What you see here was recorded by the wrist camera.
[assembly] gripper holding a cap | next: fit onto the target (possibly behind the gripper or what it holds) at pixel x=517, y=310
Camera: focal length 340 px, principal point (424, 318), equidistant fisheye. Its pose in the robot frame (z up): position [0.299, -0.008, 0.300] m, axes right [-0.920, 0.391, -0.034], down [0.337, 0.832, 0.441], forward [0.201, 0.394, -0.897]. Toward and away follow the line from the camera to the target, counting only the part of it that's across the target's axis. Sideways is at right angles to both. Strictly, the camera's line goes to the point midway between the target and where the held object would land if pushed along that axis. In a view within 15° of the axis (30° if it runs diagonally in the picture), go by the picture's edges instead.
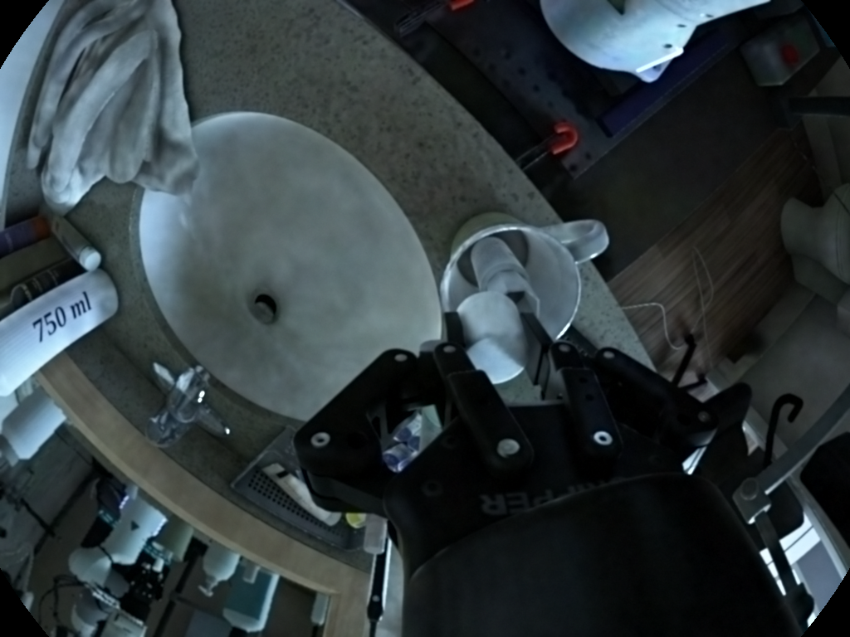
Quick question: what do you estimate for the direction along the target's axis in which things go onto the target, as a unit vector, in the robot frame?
[0.00, 0.00, -1.00]
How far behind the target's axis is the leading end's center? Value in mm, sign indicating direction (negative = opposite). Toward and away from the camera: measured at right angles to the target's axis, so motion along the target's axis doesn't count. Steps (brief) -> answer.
Leading end at (486, 317), target at (517, 310)
Gap along the axis ≈ 14.6 mm
Pushed straight on, it lands at (482, 306)
Its miss has a component of 16.8 px toward the viewer
Scale that way ≈ 1.55 px/mm
Offset = 16.8 / 1.55 = 10.8 mm
Answer: -10.8
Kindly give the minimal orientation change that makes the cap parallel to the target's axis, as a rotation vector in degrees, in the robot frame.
[9, -3, 0]
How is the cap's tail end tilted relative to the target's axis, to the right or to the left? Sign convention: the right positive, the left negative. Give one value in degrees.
-3
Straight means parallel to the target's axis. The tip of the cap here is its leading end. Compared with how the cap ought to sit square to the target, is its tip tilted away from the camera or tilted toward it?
Toward it
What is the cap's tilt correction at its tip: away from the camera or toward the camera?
The tip needs 9° away from the camera.
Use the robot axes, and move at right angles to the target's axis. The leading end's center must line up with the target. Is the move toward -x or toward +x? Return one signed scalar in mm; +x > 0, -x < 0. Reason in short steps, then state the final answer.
Move to the right ≈ 17.7 mm, along [-1.00, -0.04, 0.00]
Move away from the viewer ≈ 10.8 mm, along [-0.04, 1.00, 0.00]
x: 17.7 × -1.0 + 10.8 × -0.04 = -18.1 mm
Answer: -18.1
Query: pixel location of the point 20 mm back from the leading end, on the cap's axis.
(491, 341)
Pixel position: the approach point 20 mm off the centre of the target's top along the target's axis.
(525, 326)
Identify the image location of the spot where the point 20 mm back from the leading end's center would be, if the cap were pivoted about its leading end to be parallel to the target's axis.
(491, 335)
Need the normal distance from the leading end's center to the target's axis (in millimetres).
20.7
